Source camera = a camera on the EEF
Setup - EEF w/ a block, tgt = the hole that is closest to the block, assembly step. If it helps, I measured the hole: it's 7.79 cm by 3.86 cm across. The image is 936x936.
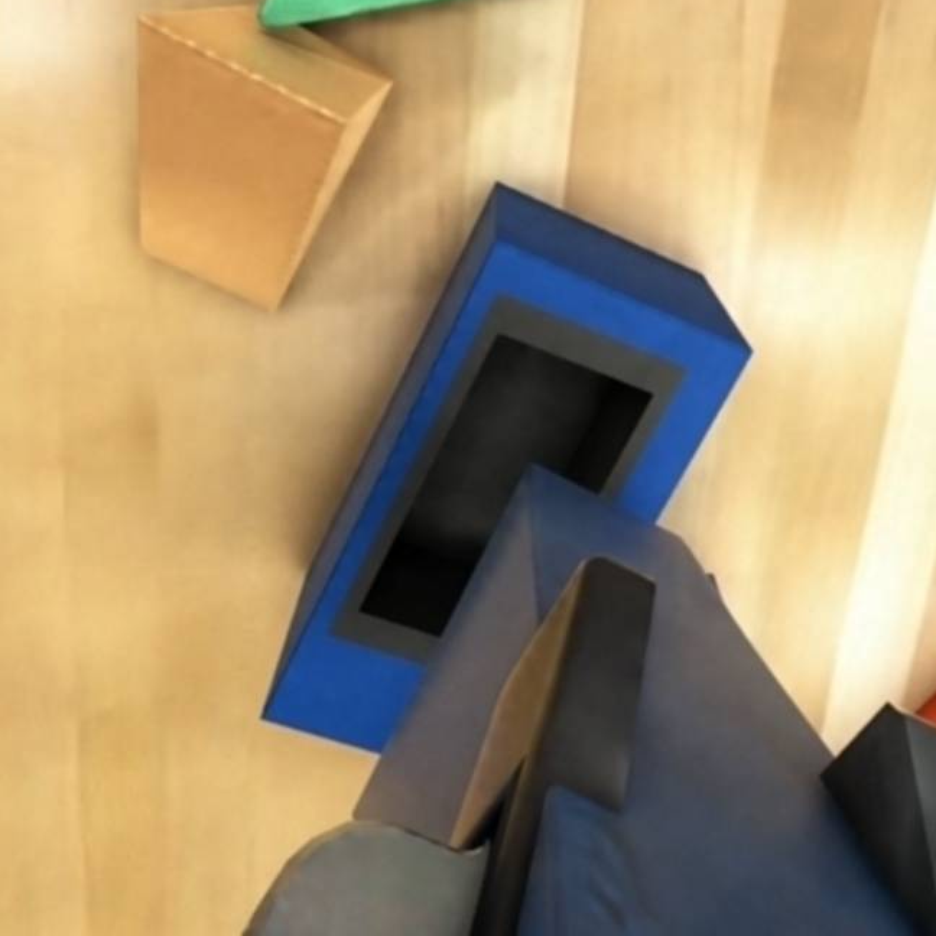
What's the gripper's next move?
Tilt the block's back end 24 deg further from the camera, pivoting on its leading end. Twist it 3 deg anticlockwise, as seen from its back end. Move the block 3.5 mm to the left and 19.6 mm nearer to the camera. Then push it straight in.

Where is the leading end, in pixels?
[523, 669]

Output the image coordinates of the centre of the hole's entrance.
[503, 504]

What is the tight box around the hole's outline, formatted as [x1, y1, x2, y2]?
[357, 330, 654, 660]

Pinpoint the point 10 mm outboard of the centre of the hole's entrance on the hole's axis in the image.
[503, 532]

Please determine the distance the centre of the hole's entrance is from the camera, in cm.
21.0 cm

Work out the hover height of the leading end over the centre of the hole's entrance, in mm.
27.7

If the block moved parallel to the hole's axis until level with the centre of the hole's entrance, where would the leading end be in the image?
[520, 576]

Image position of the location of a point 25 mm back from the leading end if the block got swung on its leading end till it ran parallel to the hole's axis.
[526, 781]

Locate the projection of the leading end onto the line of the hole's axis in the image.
[503, 589]
